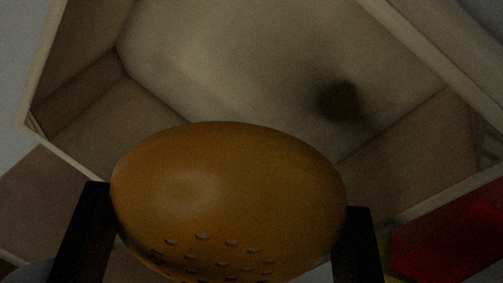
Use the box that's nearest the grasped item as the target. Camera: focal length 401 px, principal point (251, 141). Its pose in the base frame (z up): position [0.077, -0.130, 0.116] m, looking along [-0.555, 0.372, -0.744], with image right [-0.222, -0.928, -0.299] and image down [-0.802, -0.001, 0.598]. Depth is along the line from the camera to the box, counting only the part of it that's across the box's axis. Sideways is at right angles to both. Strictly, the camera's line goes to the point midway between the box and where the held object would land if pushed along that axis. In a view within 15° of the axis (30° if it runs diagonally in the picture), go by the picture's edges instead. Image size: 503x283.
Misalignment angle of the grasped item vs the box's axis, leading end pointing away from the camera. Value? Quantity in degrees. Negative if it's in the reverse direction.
-1

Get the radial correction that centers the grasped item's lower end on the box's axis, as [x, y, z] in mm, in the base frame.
[15.0, 6.3, 0.0]

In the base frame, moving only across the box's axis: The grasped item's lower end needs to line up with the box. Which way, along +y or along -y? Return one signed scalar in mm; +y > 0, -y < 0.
+6

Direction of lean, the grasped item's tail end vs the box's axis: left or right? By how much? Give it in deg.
right, 17°

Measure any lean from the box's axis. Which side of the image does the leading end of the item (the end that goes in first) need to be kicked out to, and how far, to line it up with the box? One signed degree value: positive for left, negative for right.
-17°

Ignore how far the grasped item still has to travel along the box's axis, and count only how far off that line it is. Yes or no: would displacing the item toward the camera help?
Yes

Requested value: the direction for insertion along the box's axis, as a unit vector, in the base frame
[0.00, 0.00, -1.00]

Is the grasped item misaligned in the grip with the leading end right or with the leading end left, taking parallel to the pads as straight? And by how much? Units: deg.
0°

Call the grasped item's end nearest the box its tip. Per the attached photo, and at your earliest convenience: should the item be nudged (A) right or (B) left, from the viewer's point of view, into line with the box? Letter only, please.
B

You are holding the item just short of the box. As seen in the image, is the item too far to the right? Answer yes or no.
Yes

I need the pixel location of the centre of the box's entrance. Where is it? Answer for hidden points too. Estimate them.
(217, 134)

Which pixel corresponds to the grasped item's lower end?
(229, 204)

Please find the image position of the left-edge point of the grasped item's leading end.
(111, 173)

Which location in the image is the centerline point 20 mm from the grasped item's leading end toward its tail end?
(223, 263)

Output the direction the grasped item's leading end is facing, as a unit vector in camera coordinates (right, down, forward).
[0.04, -0.71, 0.70]

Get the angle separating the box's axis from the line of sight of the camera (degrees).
43°

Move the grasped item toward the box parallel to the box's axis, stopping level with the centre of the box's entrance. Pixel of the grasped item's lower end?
(245, 169)

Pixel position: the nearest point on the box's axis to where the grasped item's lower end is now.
(197, 167)
